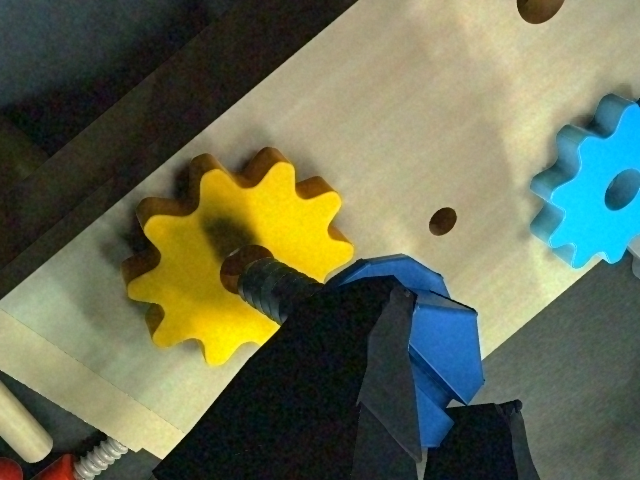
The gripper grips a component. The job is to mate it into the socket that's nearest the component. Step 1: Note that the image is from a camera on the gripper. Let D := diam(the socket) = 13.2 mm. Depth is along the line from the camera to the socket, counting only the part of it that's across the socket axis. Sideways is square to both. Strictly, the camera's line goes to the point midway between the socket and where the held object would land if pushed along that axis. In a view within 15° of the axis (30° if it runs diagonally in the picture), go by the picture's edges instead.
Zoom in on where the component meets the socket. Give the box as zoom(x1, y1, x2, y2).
zoom(170, 230, 320, 380)
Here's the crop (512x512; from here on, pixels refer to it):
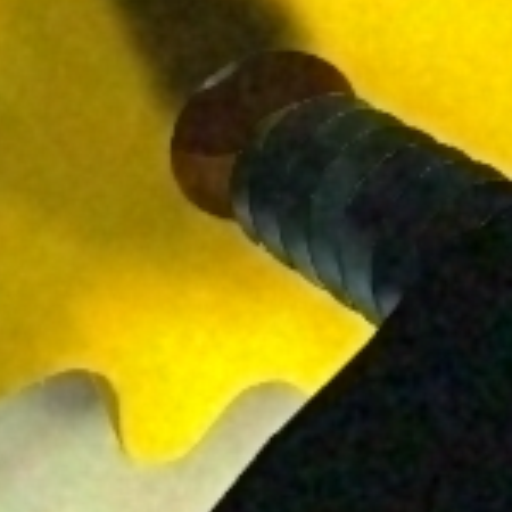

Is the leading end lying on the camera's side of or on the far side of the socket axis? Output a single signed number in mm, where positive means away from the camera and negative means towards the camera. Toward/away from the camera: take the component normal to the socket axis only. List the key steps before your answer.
Leading end at [300, 177], socket at [267, 138]
Gap along the axis ≈ 5.1 mm
Pushed straight in, it lands at [275, 137]
Its miss has a component of 4.2 px away from the camera
Scale that way ≈ 11.84 px/mm
Offset = 4.2 / 11.84 = 0.4 mm
Answer: 0.4

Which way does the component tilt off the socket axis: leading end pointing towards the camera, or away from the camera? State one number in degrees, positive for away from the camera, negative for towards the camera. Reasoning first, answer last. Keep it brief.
Leading end at [300, 177]
10 mm back along its center line: [373, 221]
If it were straight, that would be at [353, 260]
The difference has a component of 18.3 px towards the camera
At about 12.24 px/mm, that's 18.3 / 12.24 = 1.5 mm
Its back end leans asin(1.5 / 10) = 9° that way, so its leading end points away from the camera
Answer: 9

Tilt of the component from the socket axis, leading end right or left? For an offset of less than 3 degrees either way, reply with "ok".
Left
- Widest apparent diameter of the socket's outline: 198 px
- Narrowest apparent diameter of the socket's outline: 157 px
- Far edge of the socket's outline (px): [308, 204]
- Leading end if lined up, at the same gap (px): [291, 178]
